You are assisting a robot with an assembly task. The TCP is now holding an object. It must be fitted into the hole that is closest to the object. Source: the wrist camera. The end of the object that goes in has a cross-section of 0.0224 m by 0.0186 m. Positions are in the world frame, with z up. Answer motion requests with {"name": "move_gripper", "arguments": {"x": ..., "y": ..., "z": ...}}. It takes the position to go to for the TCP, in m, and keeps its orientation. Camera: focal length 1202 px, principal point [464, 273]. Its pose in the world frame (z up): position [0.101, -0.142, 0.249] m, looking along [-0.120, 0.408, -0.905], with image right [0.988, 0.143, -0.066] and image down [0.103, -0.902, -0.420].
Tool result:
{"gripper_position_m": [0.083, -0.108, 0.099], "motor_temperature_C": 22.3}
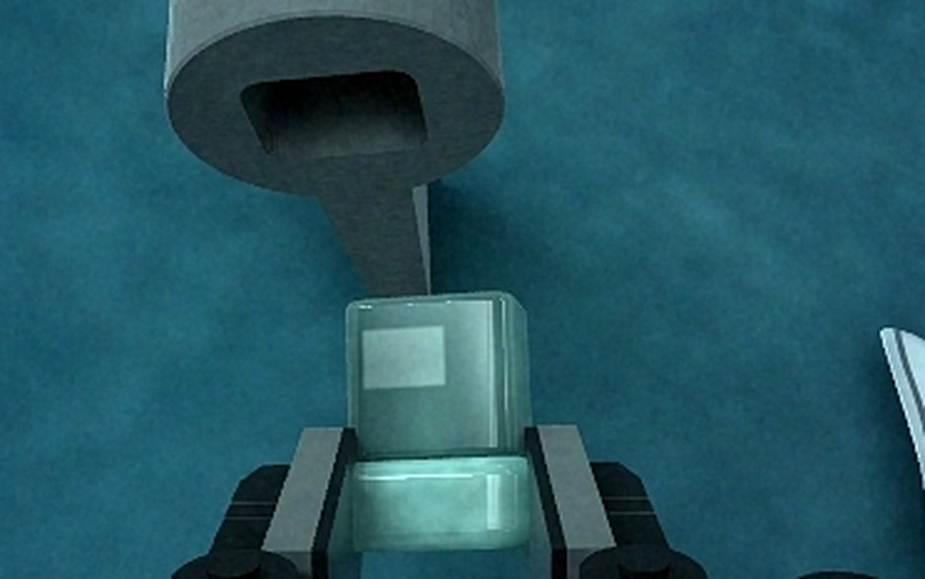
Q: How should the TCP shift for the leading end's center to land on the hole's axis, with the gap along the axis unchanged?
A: {"name": "move_gripper", "arguments": {"x": 0.069, "y": -0.111, "z": 0.098}}

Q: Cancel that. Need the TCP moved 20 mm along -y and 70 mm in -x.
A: {"name": "move_gripper", "arguments": {"x": 0.013, "y": -0.128, "z": 0.099}}
